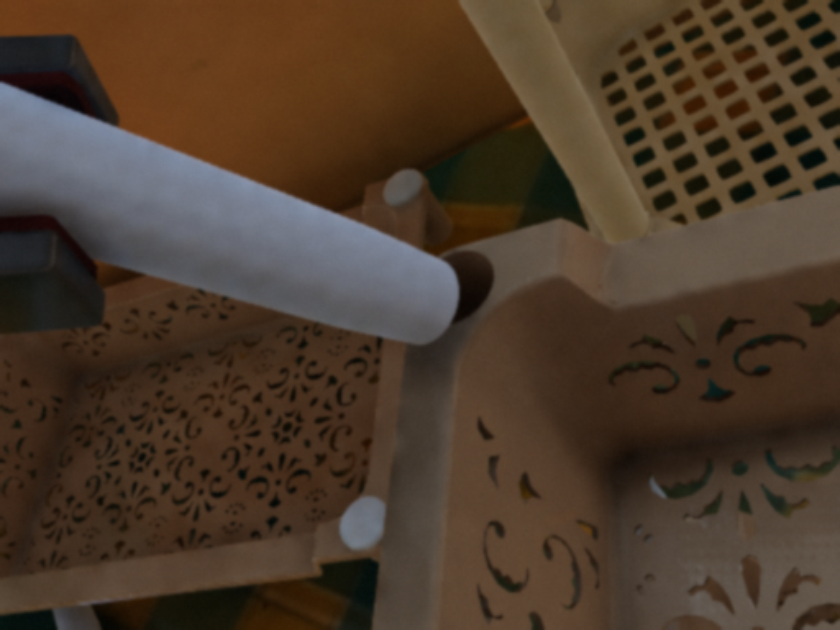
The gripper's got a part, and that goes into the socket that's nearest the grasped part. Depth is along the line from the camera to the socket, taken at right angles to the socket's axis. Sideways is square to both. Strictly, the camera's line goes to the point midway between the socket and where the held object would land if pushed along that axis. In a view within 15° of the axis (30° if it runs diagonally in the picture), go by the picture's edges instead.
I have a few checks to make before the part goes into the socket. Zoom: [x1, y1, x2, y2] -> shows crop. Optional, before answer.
[20, 0, 510, 490]
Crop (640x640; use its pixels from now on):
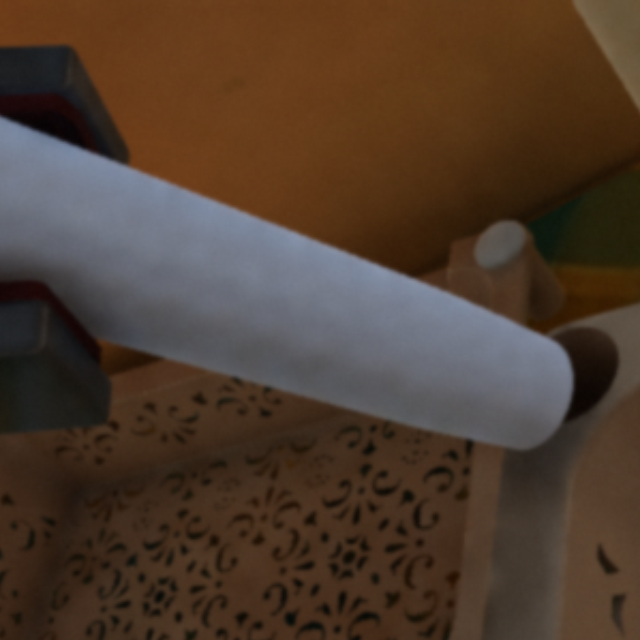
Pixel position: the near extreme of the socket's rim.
[595, 407]
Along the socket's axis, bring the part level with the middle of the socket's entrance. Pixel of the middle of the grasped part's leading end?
[560, 423]
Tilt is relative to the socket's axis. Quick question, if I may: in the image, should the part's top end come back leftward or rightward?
It should come back 22° rightward.
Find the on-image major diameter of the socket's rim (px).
118
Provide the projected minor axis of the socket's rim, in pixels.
82
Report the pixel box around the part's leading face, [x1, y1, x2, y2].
[494, 338, 575, 451]
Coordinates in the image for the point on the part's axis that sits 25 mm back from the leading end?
[382, 343]
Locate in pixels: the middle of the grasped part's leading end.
[533, 394]
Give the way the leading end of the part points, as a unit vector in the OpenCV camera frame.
[0.72, 0.23, 0.65]
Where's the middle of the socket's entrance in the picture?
[566, 375]
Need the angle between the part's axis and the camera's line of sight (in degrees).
49
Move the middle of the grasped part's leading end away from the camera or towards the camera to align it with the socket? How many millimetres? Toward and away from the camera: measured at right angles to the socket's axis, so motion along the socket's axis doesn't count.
6 mm away
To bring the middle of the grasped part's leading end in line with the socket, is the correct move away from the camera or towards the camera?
away
